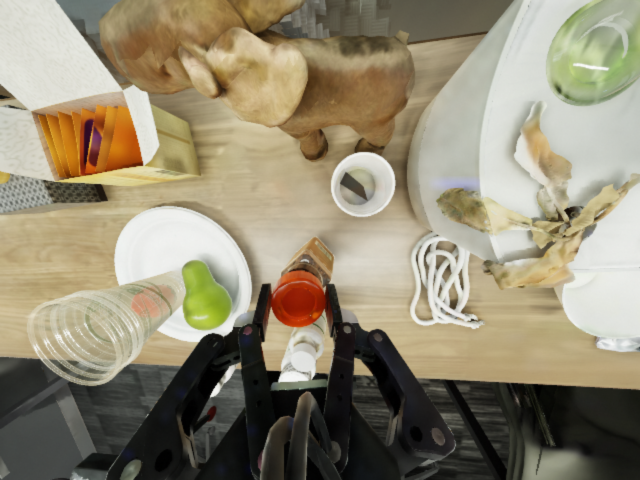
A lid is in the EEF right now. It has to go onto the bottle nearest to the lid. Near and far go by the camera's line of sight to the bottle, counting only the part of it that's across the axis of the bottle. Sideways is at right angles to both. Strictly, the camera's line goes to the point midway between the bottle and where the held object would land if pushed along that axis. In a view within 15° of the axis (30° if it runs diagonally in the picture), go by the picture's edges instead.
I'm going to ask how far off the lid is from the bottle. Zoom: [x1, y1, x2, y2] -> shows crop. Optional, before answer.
[260, 250, 360, 350]
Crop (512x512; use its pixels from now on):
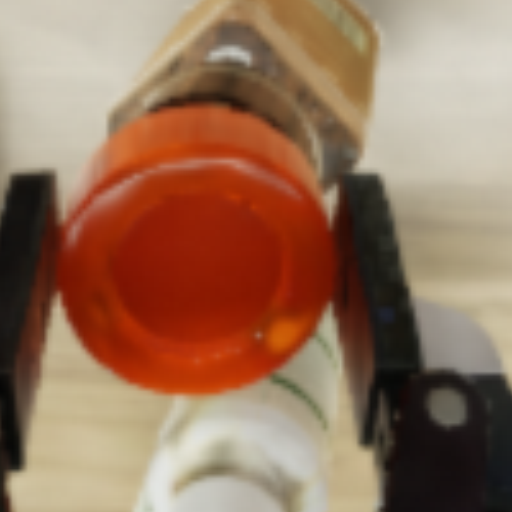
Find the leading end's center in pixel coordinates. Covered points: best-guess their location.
(197,228)
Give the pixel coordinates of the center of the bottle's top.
(210,189)
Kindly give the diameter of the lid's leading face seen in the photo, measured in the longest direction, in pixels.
262 px
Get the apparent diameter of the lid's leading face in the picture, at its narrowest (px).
238 px
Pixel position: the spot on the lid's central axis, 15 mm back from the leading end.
(199,275)
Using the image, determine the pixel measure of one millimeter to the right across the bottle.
5.5
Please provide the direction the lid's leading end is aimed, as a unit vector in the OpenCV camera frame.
[-0.13, -0.21, 0.97]
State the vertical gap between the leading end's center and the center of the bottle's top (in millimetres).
12.8 mm
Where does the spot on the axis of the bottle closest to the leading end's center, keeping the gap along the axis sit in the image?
(196,224)
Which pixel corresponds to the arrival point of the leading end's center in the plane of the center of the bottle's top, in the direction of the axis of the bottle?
(212,193)
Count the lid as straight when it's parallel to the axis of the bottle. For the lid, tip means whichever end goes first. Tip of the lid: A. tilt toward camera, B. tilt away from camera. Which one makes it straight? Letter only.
A
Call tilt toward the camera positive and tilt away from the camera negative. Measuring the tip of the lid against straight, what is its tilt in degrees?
-6°
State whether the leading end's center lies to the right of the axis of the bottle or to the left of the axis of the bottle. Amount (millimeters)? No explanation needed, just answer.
right, 0.5 mm
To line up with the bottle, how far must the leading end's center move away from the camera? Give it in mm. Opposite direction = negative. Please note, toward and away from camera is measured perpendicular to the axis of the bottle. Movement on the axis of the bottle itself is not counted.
-0.7
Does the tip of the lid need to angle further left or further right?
Further right
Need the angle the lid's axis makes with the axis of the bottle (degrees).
13 degrees
